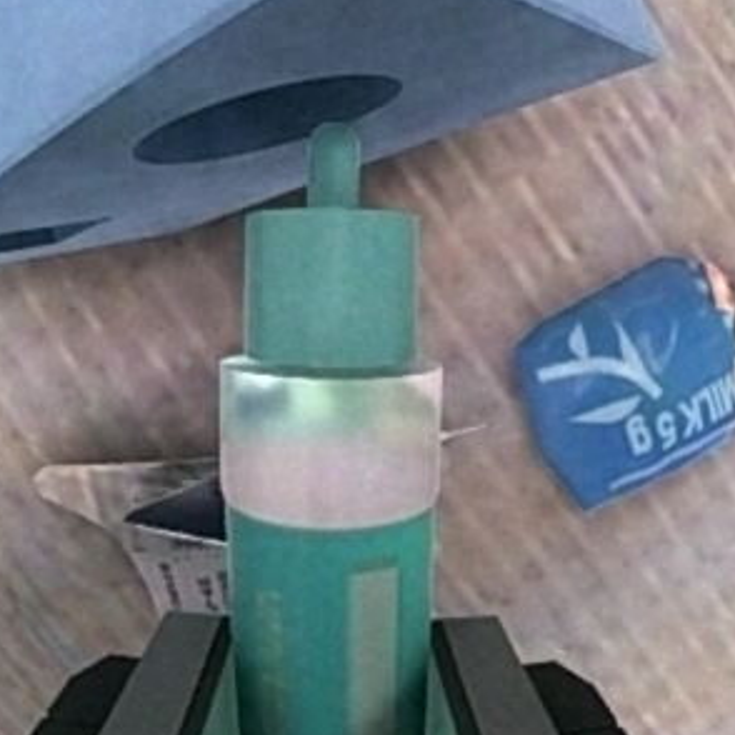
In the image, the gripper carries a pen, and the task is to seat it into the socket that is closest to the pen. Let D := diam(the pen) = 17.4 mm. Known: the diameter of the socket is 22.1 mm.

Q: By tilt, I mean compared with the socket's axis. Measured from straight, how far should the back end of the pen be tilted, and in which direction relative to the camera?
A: 2°, away from the camera
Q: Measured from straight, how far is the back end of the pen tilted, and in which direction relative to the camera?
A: 2°, toward the camera
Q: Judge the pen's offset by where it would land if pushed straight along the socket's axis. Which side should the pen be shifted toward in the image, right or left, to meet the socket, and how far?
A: Left, 5 mm
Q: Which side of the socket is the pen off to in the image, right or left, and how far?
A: Right, 5 mm
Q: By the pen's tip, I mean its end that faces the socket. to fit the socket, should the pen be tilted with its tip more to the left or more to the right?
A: left
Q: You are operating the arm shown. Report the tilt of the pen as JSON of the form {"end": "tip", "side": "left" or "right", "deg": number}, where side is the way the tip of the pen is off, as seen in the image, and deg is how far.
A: {"end": "tip", "side": "right", "deg": 16}
